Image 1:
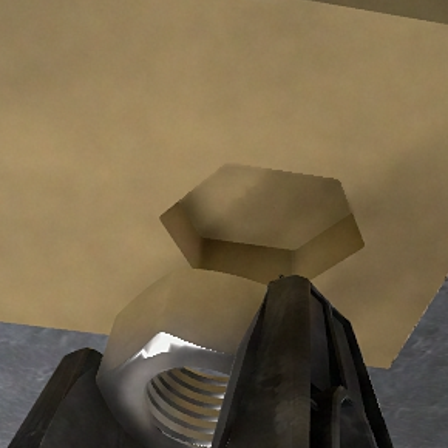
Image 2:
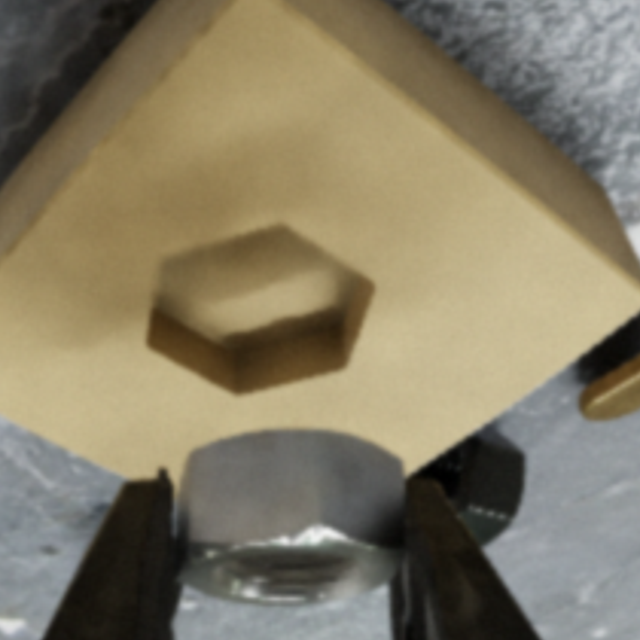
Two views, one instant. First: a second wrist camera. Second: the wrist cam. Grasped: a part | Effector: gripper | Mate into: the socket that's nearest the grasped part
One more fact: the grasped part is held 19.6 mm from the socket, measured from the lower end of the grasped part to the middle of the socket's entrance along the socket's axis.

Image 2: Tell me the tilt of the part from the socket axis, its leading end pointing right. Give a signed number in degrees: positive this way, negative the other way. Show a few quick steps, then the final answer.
Leading end at [286, 471]
10 mm back along its center line: [289, 552]
If it were straight, that would be at [289, 544]
The difference has a component of 0.7 px right
At about 9.35 px/mm, that's 0.7 / 9.35 = 0.1 mm
Its rear end leans asin(0.1 / 10) = 1° that way, so its leading end points left
Answer: -1
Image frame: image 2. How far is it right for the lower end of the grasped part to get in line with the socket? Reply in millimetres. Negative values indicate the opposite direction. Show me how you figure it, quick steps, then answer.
Leading end at [286, 471], socket at [257, 317]
Gap along the axis ≈ 19.6 mm
Pushed straight in, it lands at [282, 348]
Its miss has a component of 23.4 px right
Scale that way ≈ 7.95 px/mm
Offset = 23.4 / 7.95 = 2.9 mm
Answer: -2.9
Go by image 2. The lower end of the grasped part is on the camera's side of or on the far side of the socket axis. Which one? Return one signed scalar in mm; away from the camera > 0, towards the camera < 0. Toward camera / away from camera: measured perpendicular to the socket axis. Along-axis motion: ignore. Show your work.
Image 2: leading end at [286, 471], socket at [257, 317]
Image 1: leading end at [218, 334], socket at [263, 232]
Let g be the gap along the axis, d the offset away from image 2's camera, and s the offset to the right in image 2
s ≈ 2.9 mm
In image 2 it looks 17.8 mm out along the axis: 0.7 g + 0.71 d - 0.01 s = 17.8
In image 1 it looks 13.4 mm out along the axis: 0.79 g - 0.52 d + 0.32 s = 13.4
Solving: g = 19.6 mm, d = 5.8 mm
Answer: 5.8
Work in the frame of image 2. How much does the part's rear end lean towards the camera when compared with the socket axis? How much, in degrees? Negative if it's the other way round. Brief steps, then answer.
If it were straight, the part would be seen about 54° from end-on
It's seen about 66° from end-on
Its rear end leans 66 - 54 = 12° away from the camera, so its leading end points towards the camera
Answer: -12
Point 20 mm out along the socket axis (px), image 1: [259, 351]
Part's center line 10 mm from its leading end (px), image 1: [204, 394]
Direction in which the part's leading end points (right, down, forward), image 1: [0.15, -0.75, 0.64]
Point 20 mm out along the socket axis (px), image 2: [259, 444]
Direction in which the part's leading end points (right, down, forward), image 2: [-0.02, -0.70, 0.72]
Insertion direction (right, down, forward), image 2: [-0.01, -0.53, 0.85]
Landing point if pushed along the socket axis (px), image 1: [224, 216]
